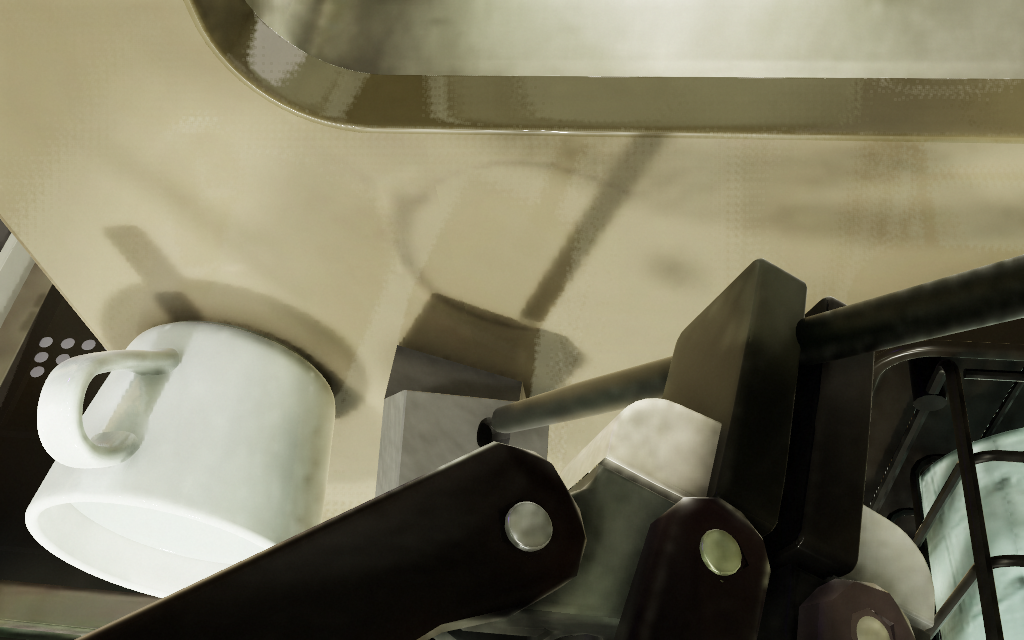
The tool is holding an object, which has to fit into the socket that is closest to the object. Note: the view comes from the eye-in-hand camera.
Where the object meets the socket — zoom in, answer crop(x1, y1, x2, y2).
crop(470, 370, 570, 470)
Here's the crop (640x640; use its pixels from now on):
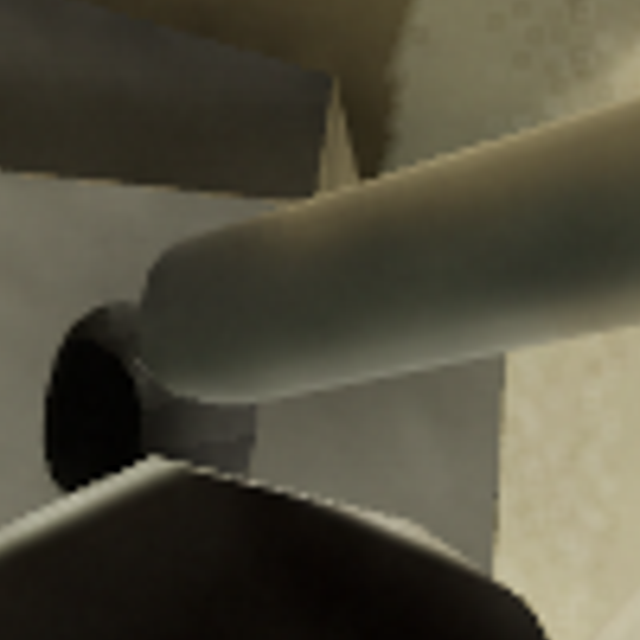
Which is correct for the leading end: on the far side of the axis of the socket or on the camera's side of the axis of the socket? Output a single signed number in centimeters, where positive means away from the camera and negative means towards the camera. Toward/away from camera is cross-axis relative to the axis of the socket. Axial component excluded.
0.3
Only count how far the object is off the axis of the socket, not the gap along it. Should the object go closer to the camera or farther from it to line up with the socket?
Closer
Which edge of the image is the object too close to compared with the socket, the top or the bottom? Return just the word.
top
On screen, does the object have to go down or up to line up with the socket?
Down
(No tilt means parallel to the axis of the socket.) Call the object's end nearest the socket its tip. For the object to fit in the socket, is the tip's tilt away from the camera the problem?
Yes
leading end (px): (213, 322)
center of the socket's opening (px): (151, 415)
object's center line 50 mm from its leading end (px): (497, 248)
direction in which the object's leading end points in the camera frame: [-0.23, 0.16, 0.96]
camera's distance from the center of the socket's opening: 28.2 cm
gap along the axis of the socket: 0.3 cm
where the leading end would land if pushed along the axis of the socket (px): (195, 326)
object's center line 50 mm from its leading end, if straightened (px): (621, 232)
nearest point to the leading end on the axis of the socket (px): (169, 412)
